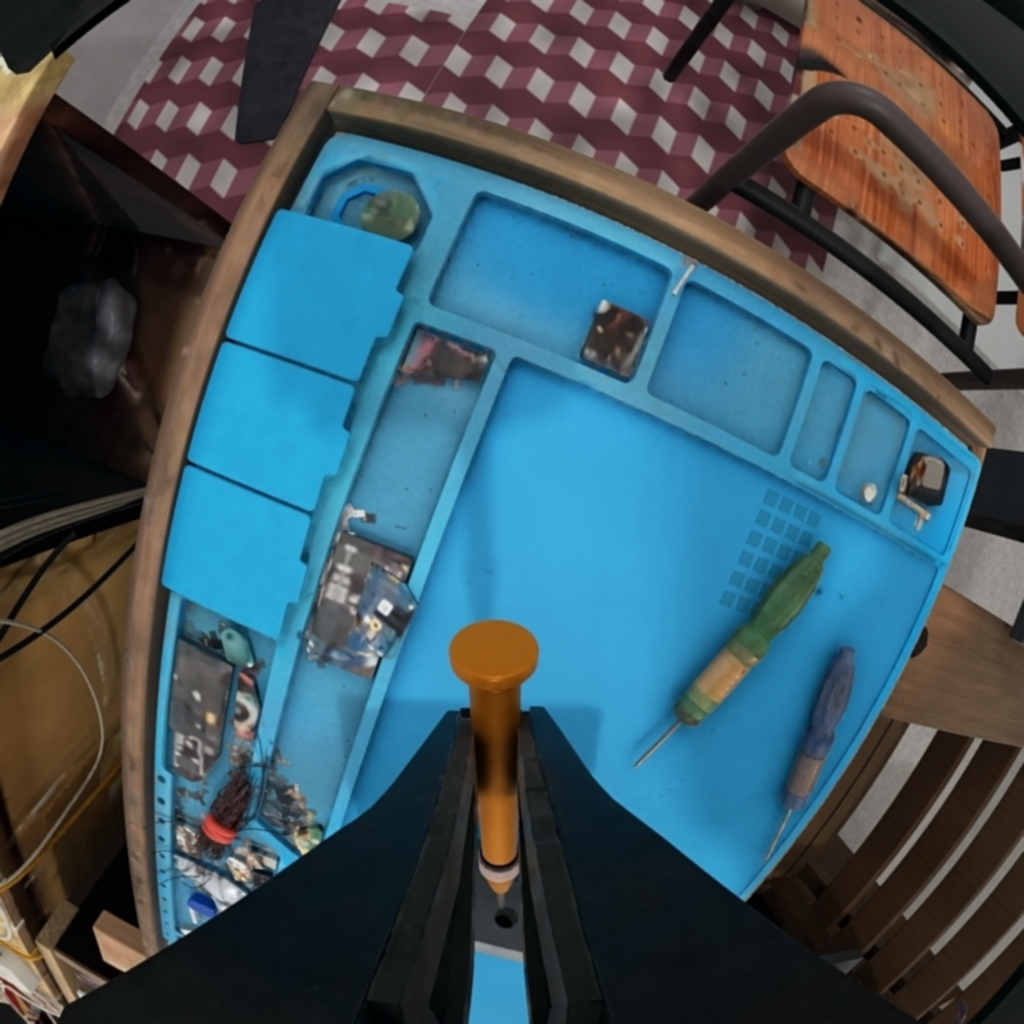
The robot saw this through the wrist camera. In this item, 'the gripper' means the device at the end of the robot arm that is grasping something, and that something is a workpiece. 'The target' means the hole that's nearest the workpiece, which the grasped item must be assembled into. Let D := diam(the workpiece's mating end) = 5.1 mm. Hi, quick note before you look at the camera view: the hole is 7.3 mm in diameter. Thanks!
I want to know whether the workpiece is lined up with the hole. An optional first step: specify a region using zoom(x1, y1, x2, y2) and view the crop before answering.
zoom(450, 860, 550, 960)
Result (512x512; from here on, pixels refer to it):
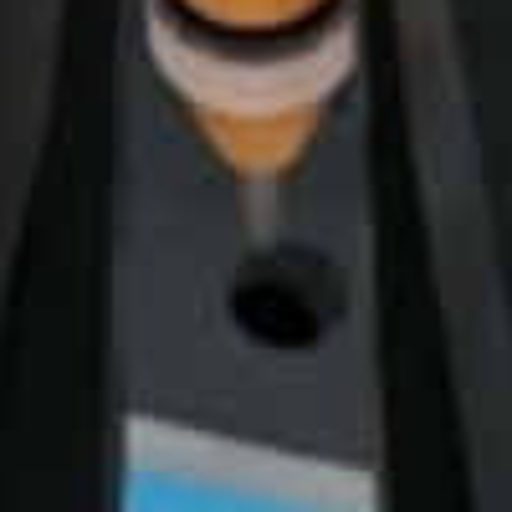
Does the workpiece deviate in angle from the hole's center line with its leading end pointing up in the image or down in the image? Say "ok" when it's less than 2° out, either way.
down
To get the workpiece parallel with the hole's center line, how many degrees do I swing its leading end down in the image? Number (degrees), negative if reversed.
-10.3
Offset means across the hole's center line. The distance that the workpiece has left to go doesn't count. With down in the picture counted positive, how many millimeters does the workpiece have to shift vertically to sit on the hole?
2.8 mm
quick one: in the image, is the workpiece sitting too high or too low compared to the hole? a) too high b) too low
a
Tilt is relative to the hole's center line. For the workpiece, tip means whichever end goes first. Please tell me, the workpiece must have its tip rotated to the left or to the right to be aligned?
To the left.
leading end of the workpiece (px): (263, 241)
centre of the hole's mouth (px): (289, 294)
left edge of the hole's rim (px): (227, 293)
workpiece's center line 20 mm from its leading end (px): (259, 126)
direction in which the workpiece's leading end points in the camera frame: [0.00, 0.89, 0.46]
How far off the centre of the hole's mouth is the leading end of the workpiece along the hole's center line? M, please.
Can't tell exactly from nearly end-on: about 0.0000 to 0.0130 m. A look from the side would help.
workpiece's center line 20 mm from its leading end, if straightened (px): (292, 187)
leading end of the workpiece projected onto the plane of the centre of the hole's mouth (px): (257, 252)
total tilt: 11.5°
